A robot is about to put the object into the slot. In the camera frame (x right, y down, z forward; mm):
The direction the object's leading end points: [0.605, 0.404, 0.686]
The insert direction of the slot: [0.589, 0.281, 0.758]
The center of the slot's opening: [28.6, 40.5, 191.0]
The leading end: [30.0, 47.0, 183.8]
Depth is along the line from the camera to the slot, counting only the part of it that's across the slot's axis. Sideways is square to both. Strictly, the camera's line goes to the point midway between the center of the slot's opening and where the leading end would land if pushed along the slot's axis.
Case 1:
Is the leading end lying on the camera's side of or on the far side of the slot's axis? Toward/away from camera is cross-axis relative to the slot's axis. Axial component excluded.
Camera's side

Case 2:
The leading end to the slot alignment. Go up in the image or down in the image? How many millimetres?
7.3 mm up

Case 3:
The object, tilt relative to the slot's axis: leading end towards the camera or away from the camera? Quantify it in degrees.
4 deg towards

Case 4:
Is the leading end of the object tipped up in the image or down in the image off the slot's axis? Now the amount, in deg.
7 deg down
